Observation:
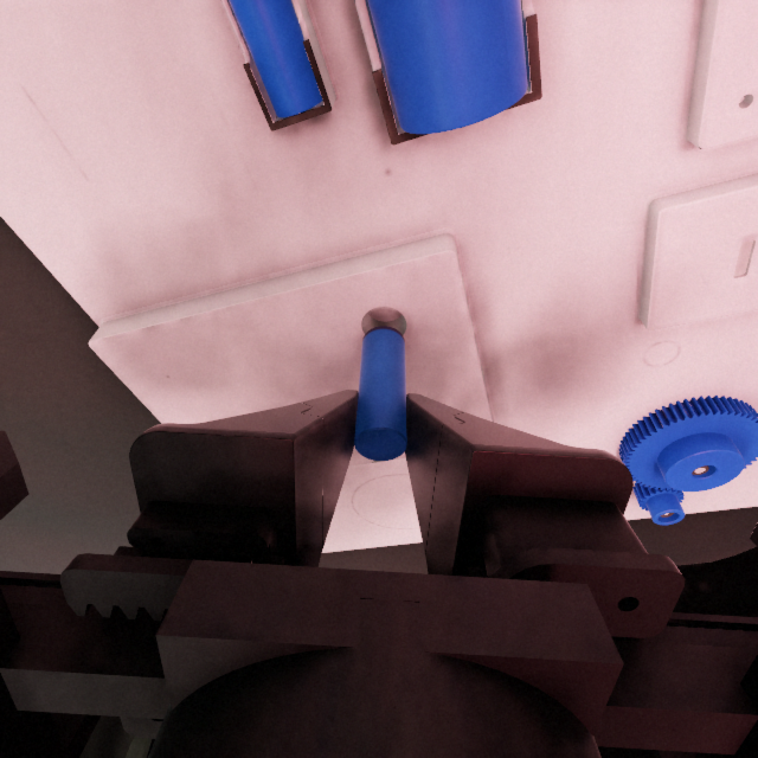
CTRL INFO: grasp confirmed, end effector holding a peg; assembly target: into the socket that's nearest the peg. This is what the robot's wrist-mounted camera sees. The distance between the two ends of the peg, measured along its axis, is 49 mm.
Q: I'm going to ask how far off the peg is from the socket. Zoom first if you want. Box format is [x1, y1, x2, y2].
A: [270, 260, 490, 480]
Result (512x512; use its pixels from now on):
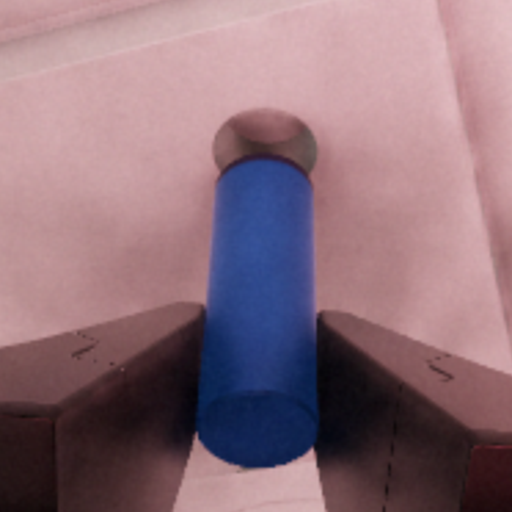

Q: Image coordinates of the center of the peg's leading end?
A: [263, 190]

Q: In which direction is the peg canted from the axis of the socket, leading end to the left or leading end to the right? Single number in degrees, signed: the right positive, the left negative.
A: -1.1

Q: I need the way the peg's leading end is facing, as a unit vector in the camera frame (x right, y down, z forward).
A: [0.02, -0.69, 0.73]

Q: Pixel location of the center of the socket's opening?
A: [265, 152]

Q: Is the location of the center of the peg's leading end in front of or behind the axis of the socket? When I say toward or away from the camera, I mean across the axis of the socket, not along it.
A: Behind

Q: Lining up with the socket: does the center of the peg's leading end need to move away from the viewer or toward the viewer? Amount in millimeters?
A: 4.8 mm toward

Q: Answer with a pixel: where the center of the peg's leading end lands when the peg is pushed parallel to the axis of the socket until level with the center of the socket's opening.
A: [264, 175]

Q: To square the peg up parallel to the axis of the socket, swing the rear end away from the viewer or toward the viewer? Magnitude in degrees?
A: 0.5 degrees away

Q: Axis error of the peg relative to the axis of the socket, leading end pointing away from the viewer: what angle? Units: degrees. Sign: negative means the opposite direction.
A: +0.5

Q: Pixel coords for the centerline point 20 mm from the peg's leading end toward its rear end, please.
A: [262, 276]
